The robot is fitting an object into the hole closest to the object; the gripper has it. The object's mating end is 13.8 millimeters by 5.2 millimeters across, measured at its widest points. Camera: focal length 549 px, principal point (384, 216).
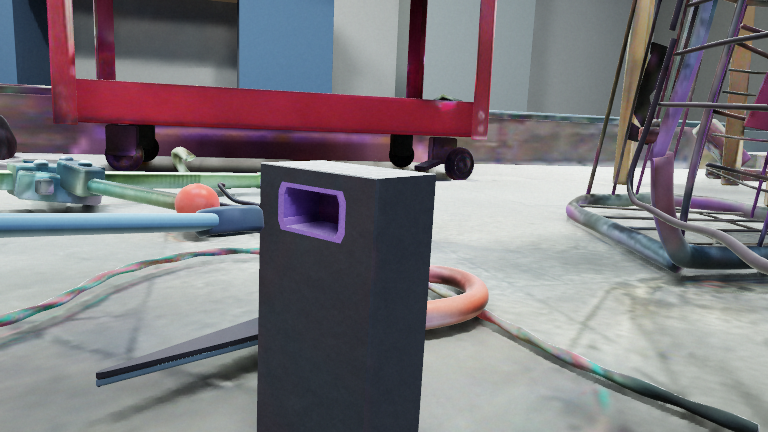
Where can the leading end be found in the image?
(254, 221)

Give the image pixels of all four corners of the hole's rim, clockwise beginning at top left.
(284, 186), (339, 195), (337, 238), (283, 225)

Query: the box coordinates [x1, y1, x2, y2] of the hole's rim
[283, 186, 339, 238]

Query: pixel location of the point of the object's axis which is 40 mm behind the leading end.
(59, 224)

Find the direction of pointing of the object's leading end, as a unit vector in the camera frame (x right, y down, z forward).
[0.57, -0.01, 0.82]

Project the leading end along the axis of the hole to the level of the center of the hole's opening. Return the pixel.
(305, 214)

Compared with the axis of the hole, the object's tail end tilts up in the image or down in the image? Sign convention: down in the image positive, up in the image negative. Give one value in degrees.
-5

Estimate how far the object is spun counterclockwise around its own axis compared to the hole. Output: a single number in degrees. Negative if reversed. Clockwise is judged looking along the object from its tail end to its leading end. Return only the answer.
16

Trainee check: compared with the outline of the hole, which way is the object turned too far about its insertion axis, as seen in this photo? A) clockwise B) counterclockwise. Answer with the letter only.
B

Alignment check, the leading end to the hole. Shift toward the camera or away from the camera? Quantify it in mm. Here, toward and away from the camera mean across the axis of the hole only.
Toward, 1.8 mm

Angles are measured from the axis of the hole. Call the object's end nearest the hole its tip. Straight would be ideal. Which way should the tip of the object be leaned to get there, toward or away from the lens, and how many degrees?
Toward the lens, 4°

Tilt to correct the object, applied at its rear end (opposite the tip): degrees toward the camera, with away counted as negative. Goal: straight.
-4°

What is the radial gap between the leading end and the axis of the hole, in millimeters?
1.9 mm
